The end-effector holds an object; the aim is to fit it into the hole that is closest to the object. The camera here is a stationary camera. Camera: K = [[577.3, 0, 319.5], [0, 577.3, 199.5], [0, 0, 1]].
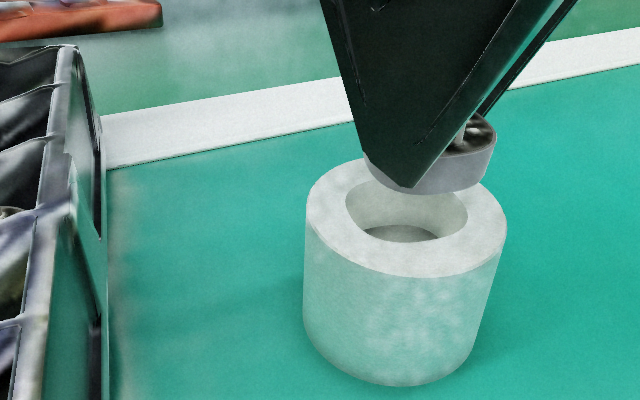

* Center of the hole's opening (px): (405, 206)
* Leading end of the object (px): (422, 166)
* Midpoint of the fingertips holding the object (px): (392, 120)
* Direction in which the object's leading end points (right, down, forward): [-0.05, 0.80, 0.59]
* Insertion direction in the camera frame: [-0.04, 0.81, 0.59]
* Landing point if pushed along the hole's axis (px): (415, 207)
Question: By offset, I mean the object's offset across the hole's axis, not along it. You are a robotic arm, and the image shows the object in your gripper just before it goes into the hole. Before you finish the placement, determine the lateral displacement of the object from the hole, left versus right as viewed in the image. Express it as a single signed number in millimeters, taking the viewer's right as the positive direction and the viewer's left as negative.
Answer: +2 mm
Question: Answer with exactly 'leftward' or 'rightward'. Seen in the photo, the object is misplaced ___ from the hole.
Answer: rightward
